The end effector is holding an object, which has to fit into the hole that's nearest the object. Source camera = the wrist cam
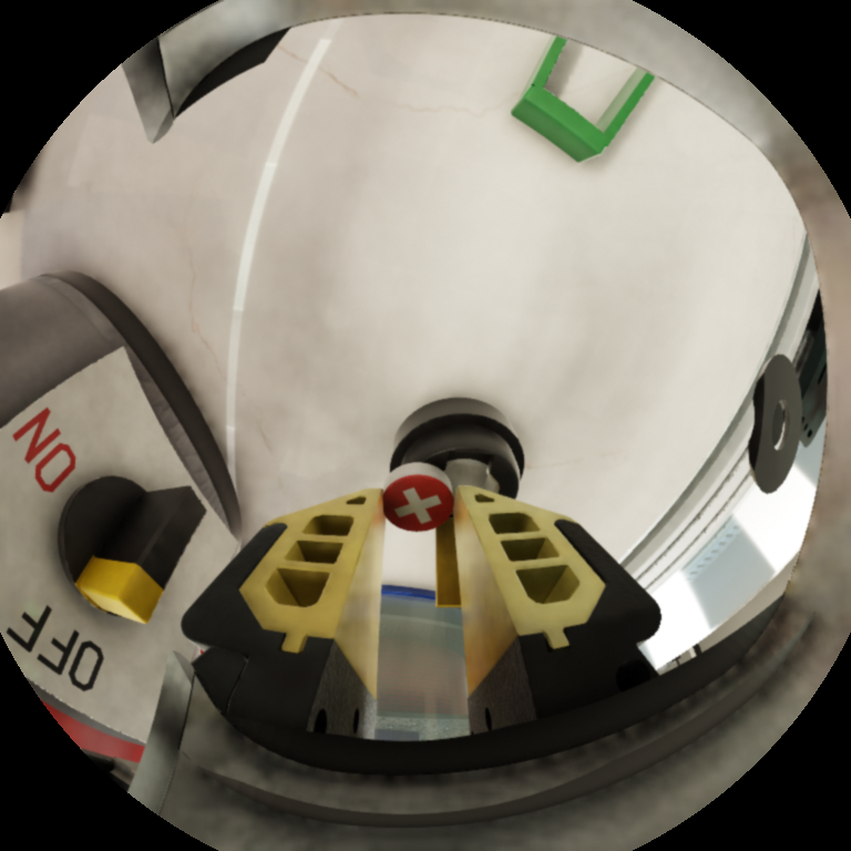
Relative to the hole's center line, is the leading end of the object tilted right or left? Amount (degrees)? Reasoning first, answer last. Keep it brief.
Leading end at [417, 490]
10 mm back along its center line: [417, 510]
If it were straight, that would be at [417, 513]
The difference has a component of 0.7 px right
At about 3.36 px/mm, that's 0.7 / 3.36 = 0.2 mm
Its tail end leans asin(0.2 / 10) = 1° that way, so its leading end points left
So: left, 1 deg

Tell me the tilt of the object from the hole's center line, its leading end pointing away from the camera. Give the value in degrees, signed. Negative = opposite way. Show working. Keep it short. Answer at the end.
If it were straight, the object would be seen about 42° from end-on
It's seen about 37° from end-on
Its tail end leans 42 - 37 = 5° closer to the camera, so its leading end points farther from the camera
So: +5

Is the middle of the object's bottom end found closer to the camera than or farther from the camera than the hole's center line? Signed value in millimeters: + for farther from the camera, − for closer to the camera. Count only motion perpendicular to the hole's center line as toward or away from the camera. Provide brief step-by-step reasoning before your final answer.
Leading end at [417, 490], hole at [462, 491]
Gap along the axis ≈ 5.4 mm
Pushed straight in, it lands at [417, 480]
Its miss has a component of 15.6 px closer to the camera
Scale that way ≈ 2.19 px/mm
Offset = 15.6 / 2.19 = 7.1 mm
So: -7.1
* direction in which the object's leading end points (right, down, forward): [-0.03, -0.43, 0.90]
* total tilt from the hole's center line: 6 deg
